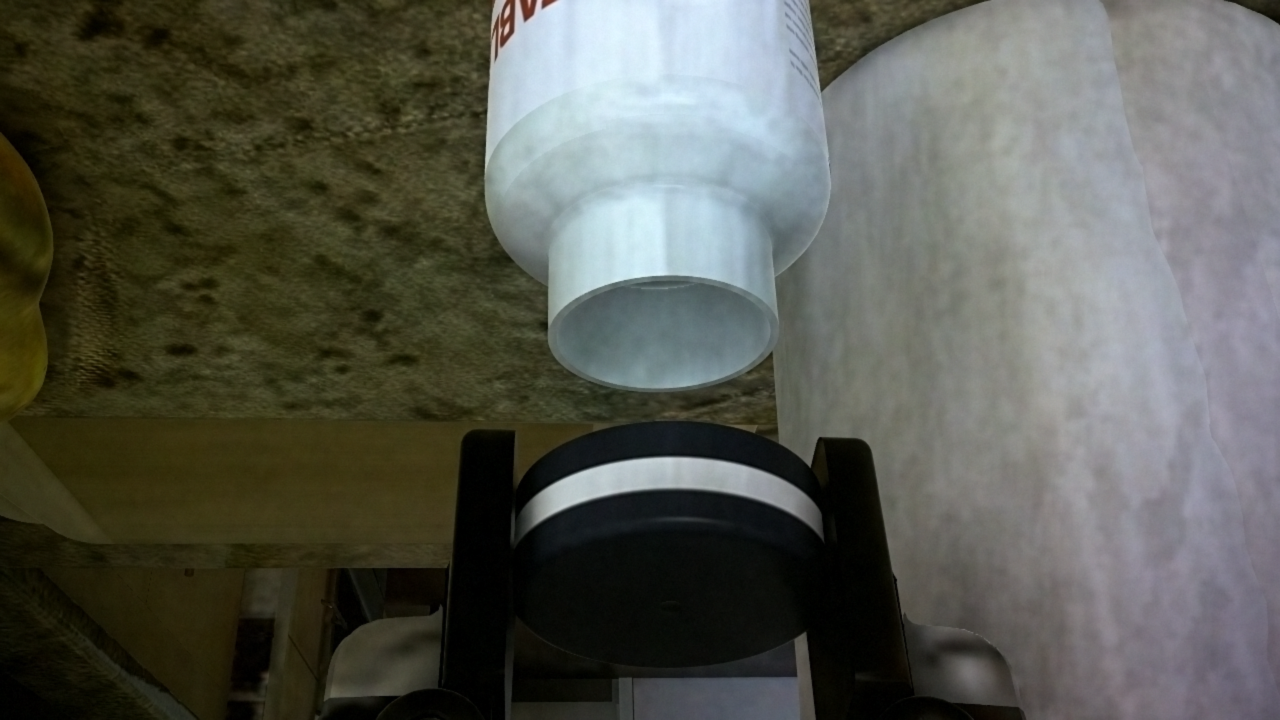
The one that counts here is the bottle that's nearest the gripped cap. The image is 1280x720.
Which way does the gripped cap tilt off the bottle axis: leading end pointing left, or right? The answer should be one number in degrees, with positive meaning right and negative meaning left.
1

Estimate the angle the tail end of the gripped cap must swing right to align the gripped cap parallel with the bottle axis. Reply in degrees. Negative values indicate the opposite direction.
1

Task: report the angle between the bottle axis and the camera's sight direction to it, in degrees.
60°

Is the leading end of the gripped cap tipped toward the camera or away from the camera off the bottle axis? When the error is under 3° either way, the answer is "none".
Away

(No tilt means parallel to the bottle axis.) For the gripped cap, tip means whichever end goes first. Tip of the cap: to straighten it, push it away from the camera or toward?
Toward

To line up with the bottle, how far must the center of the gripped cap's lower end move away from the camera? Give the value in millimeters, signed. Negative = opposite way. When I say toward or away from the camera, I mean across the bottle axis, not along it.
-3.3

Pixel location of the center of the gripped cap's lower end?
[668, 504]

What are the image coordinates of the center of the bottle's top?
[663, 338]

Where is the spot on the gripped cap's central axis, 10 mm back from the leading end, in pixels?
[669, 574]

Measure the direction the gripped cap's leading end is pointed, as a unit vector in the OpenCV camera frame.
[0.00, -0.79, 0.61]

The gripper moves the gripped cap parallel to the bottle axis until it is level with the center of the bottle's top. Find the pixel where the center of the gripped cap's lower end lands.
[662, 350]

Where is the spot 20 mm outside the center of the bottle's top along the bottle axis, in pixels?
[669, 472]

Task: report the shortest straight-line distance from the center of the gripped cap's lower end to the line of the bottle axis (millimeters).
3.3 mm
